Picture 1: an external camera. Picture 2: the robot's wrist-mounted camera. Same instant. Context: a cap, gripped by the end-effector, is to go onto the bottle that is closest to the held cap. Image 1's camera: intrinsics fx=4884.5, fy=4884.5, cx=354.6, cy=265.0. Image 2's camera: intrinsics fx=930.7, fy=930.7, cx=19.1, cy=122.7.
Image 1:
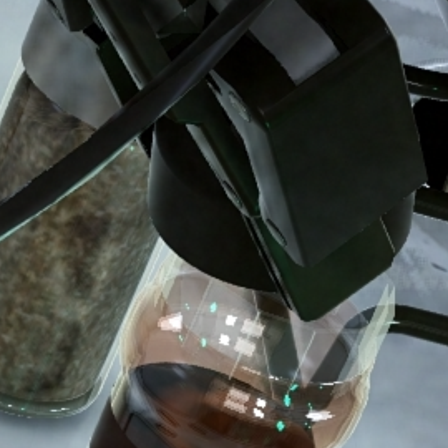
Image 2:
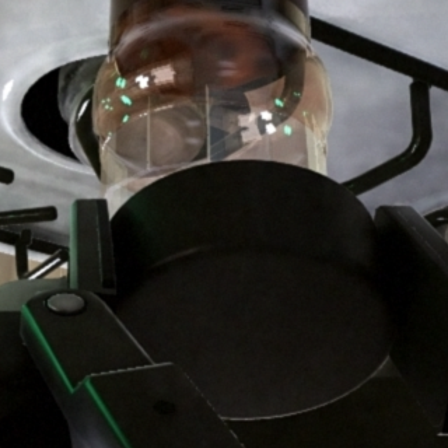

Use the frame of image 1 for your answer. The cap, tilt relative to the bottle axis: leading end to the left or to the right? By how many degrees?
13 degrees right
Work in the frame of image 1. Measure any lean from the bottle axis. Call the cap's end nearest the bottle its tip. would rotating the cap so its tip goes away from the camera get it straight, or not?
no
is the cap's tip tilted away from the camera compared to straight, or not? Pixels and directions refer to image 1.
yes
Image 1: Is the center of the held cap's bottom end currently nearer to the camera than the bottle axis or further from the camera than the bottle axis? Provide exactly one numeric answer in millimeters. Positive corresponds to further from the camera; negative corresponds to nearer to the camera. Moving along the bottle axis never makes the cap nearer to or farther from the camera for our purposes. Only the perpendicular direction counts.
-1.5
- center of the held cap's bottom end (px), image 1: (279, 206)
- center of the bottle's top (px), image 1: (289, 264)
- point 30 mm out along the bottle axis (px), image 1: (347, 135)
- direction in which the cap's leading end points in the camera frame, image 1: [-0.10, 0.75, 0.65]
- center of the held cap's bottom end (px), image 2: (235, 257)
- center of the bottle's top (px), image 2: (211, 212)
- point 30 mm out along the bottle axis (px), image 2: (215, 365)
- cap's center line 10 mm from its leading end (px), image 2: (240, 300)
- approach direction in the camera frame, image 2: [0.08, -0.86, 0.50]
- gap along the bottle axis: 11.3 mm
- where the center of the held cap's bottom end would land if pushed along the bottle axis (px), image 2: (233, 201)
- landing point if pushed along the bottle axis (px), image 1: (258, 255)
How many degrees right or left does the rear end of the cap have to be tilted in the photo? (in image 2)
4° left.
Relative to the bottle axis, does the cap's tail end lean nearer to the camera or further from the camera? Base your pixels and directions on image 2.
nearer
